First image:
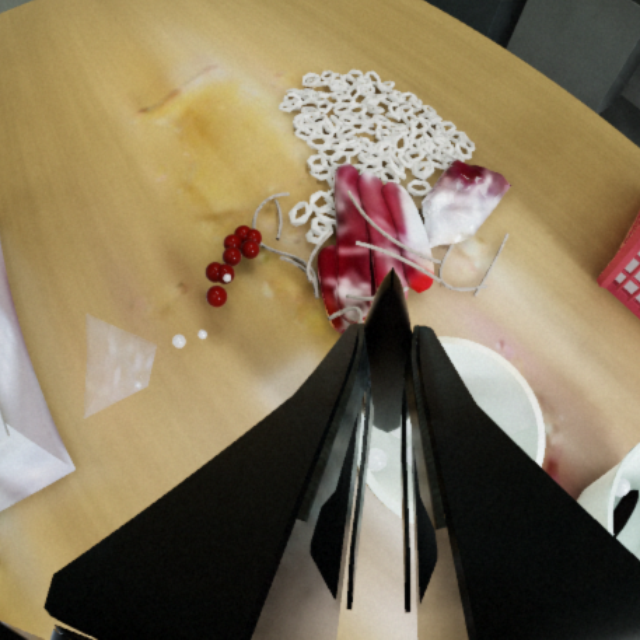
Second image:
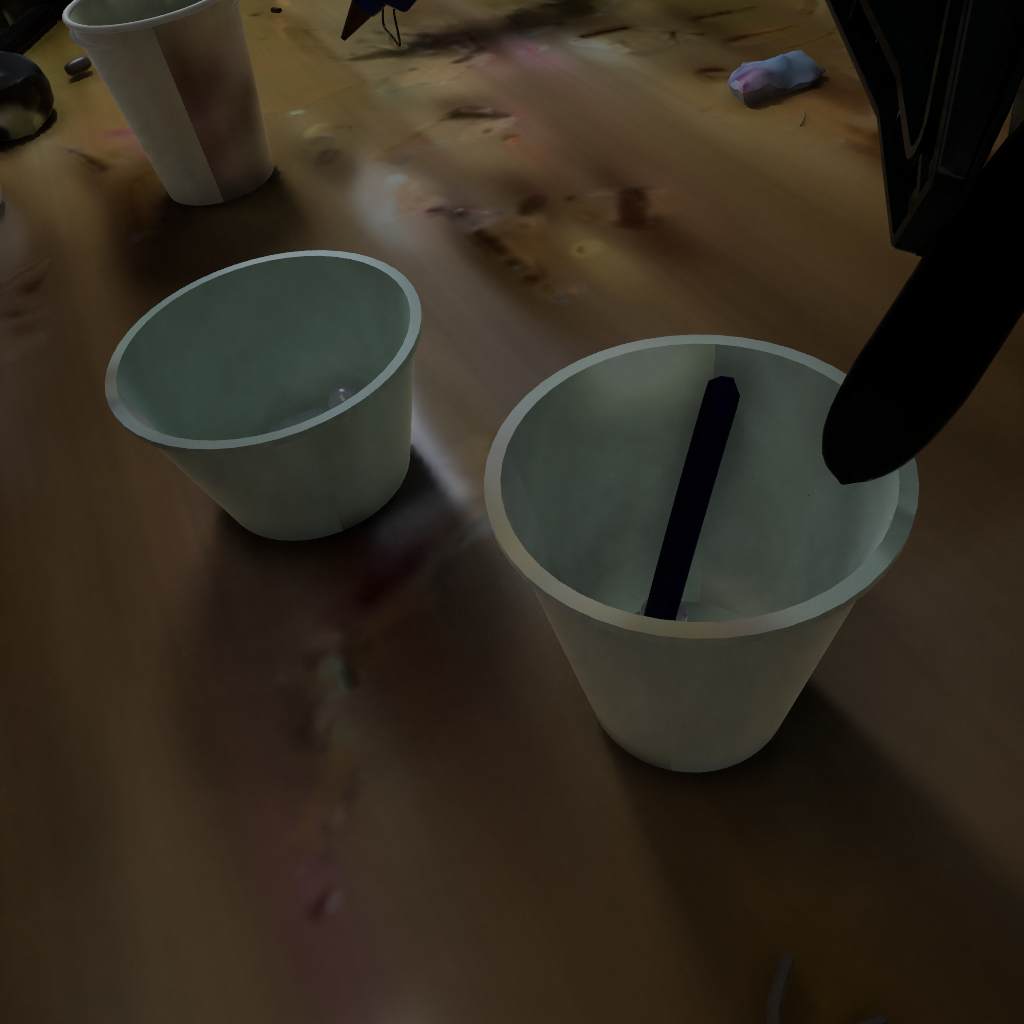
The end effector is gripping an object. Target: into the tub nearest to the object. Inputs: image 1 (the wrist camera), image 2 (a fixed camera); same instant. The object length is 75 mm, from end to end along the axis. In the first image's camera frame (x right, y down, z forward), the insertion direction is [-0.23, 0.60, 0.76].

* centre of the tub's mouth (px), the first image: (455, 429)
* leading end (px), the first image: (387, 424)
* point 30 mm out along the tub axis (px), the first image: (492, 406)
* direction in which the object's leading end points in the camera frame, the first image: [-0.01, 0.73, 0.69]
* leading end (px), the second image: (846, 471)
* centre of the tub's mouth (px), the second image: (691, 462)
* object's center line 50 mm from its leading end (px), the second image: (1000, 236)
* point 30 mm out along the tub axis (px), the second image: (695, 321)
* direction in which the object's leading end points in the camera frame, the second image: [-0.04, 0.51, 0.86]
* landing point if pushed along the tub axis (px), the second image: (843, 483)
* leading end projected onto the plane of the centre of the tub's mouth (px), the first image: (385, 426)
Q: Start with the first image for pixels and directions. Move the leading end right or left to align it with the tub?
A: right
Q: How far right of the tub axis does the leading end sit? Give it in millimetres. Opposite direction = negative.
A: -25.3
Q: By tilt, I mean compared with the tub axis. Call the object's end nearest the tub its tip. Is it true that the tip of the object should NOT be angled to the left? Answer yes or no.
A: no
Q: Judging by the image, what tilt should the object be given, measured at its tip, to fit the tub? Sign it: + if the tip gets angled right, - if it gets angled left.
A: -12.8°
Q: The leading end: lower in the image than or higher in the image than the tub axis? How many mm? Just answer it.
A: higher, 0.2 mm
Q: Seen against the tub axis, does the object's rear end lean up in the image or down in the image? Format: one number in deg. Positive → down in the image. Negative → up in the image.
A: -8.2
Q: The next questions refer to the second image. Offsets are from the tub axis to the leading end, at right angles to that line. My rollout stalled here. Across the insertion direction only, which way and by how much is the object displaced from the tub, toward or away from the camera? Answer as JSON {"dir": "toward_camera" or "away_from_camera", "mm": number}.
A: {"dir": "toward_camera", "mm": 1.6}
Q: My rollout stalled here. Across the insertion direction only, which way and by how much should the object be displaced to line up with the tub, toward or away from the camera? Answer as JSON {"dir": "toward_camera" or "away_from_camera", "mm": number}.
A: {"dir": "away_from_camera", "mm": 1.6}
